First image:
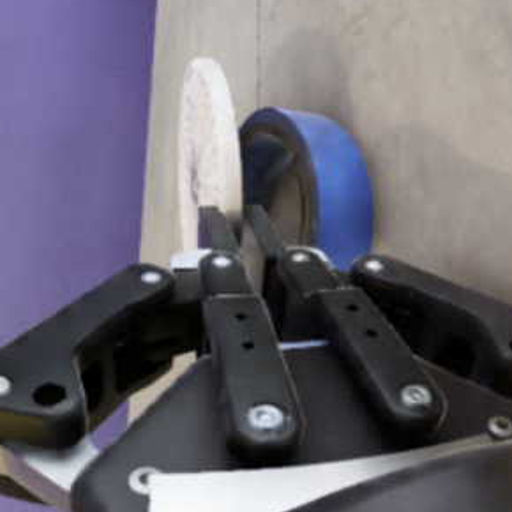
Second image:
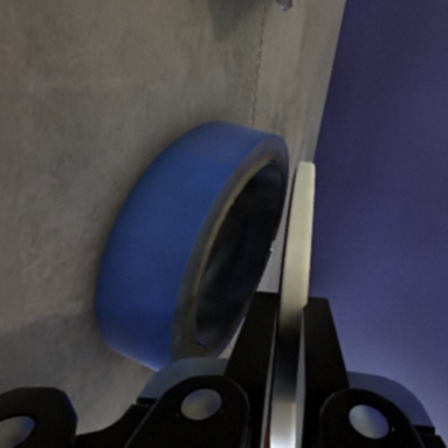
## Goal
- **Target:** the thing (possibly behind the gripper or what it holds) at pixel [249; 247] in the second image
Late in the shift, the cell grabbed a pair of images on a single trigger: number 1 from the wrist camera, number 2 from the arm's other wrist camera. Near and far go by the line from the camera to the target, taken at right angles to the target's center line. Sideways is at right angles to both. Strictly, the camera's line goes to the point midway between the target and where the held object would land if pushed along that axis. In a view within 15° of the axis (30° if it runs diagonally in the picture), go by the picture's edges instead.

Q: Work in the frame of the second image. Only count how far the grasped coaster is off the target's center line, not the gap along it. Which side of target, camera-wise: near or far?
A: Far.
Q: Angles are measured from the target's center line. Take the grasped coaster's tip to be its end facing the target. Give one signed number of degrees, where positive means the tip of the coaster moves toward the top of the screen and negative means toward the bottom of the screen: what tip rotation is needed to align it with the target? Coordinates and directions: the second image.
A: 13
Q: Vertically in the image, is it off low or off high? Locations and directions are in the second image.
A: Low
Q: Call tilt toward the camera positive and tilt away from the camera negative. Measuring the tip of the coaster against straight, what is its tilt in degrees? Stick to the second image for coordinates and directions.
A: +4°
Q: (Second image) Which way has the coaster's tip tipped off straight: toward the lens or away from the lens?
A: Toward the lens, by 4°.
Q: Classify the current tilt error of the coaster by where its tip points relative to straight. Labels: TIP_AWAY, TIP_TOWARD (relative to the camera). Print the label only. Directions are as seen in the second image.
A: TIP_TOWARD
